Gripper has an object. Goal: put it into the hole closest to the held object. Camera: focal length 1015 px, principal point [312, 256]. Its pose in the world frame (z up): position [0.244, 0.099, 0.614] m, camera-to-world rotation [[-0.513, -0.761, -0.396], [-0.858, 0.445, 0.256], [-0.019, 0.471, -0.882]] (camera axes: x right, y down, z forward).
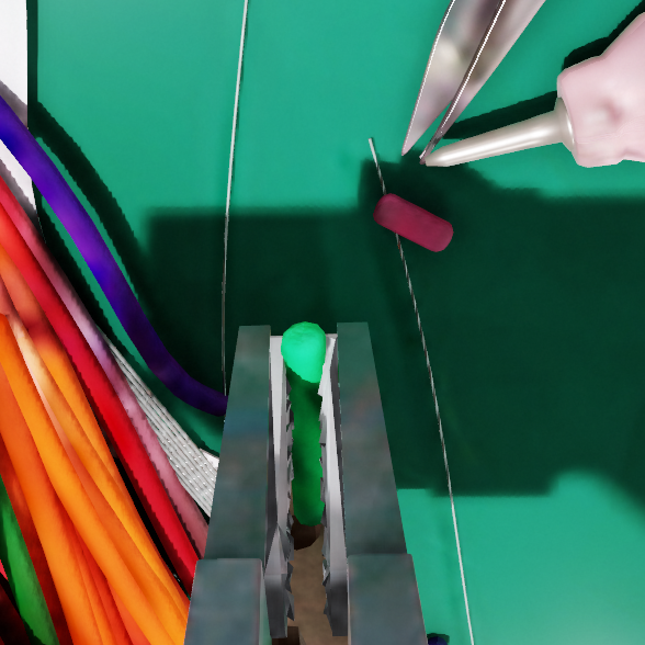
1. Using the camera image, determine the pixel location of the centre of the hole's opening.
[299, 530]
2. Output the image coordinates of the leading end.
[313, 514]
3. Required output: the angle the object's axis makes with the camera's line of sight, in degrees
32.8
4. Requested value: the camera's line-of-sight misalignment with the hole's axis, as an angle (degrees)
32.5
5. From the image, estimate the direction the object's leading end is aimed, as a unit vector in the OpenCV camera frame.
[0.03, 0.73, 0.68]
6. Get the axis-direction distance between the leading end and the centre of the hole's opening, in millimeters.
1.1
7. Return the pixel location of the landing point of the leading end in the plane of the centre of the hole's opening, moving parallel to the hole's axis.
[313, 517]
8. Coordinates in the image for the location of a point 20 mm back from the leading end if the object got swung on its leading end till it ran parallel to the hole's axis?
[307, 441]
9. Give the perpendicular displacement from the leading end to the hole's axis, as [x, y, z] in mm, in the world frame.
[0.6, 2.3, 2.4]
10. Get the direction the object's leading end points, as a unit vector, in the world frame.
[-0.84, 0.47, -0.26]
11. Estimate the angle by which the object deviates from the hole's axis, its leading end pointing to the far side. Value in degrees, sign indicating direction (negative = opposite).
+0.5
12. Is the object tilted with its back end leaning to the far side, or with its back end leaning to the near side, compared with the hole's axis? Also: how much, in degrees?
0.5 degrees to the near side
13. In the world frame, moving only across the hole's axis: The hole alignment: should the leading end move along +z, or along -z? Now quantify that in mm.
2.4 mm +z
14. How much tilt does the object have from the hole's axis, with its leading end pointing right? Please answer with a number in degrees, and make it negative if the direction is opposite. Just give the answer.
-0.9
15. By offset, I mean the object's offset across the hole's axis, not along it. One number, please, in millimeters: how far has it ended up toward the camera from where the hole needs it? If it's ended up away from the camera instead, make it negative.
-2.2 mm
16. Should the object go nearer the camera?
Yes
